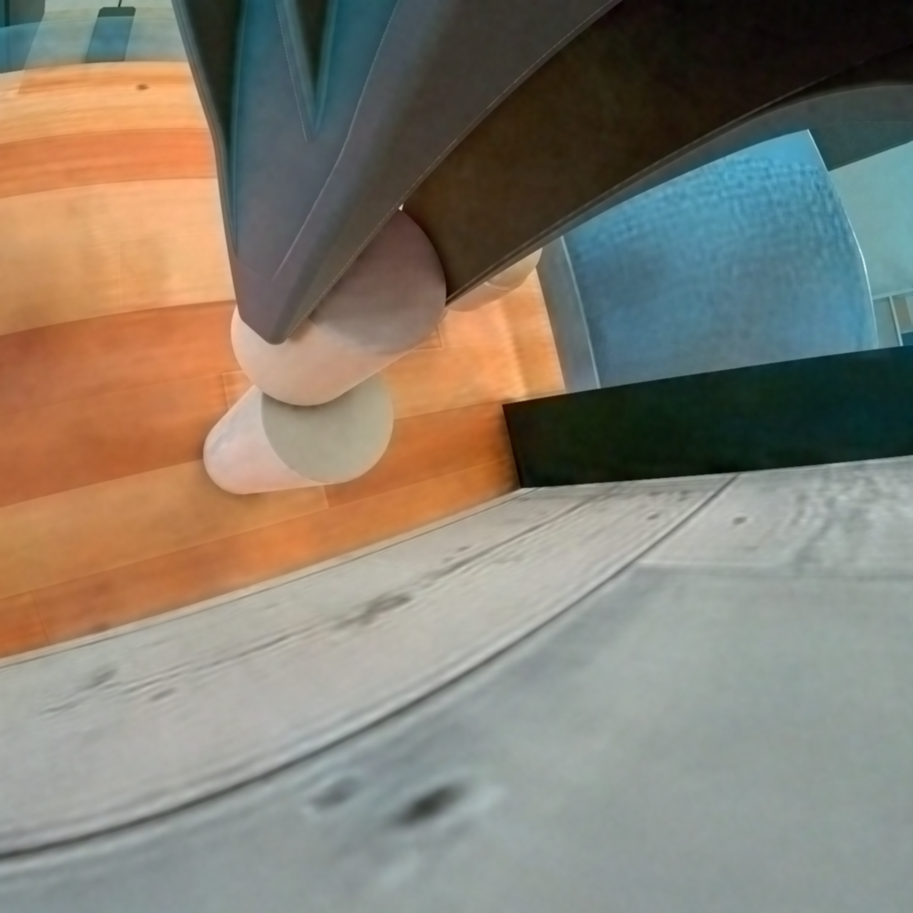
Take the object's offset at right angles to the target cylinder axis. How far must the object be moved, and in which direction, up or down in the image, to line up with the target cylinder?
14 mm down

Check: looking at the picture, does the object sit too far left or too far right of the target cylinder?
Too far left

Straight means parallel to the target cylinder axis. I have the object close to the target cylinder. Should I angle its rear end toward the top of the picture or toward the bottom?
Bottom

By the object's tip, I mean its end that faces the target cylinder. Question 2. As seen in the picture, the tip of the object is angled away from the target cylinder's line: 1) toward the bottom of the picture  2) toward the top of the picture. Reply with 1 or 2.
1

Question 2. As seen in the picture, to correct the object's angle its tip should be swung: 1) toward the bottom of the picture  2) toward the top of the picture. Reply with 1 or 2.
2
